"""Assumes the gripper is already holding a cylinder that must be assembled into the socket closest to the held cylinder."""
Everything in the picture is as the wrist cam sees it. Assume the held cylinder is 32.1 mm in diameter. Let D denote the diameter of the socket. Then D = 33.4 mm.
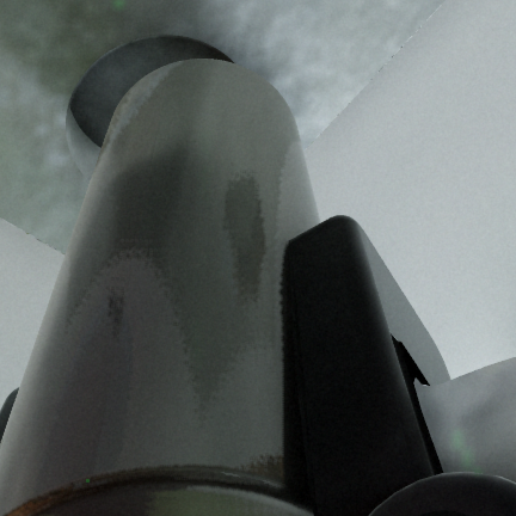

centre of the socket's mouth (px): [163, 126]
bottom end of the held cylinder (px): [203, 148]
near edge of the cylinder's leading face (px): [180, 59]
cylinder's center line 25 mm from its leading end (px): [199, 225]
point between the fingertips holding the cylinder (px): [219, 365]
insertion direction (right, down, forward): [-0.16, -0.45, 0.88]
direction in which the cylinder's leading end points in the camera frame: [0.01, -0.40, 0.91]
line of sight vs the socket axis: 27°
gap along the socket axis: 7.5 mm
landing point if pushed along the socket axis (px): [197, 129]
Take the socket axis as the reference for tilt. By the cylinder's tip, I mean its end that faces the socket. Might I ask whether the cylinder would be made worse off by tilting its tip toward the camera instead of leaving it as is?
No
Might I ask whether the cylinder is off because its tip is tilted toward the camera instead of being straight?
No
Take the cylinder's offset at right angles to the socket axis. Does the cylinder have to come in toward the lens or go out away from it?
in
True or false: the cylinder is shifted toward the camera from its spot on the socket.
False
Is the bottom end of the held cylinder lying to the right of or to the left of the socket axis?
right
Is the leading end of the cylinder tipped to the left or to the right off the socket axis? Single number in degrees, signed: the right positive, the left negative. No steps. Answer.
9
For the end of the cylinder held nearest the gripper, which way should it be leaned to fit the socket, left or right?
right
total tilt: 10°
